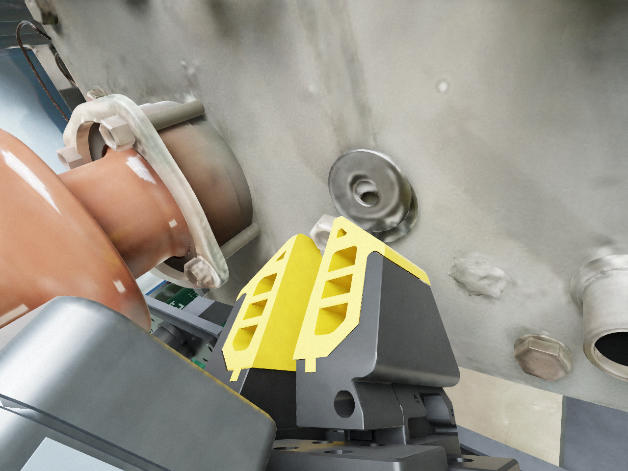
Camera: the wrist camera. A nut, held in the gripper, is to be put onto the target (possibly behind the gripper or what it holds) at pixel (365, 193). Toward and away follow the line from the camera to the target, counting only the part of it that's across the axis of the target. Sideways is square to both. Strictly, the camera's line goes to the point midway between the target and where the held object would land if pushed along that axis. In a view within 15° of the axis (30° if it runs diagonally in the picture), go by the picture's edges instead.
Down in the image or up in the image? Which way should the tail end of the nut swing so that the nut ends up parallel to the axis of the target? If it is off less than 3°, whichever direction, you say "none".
Up
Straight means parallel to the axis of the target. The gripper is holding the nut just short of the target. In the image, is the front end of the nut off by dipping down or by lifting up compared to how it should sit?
up
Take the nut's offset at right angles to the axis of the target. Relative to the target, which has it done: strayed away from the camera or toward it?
away
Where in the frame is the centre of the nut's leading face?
(333, 229)
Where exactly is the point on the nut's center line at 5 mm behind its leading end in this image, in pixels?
(328, 236)
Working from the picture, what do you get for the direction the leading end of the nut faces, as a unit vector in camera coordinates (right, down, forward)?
[0.40, -0.63, 0.67]
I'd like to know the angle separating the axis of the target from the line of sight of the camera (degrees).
38
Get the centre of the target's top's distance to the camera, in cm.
16.0 cm
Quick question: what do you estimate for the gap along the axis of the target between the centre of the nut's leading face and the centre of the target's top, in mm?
25.8
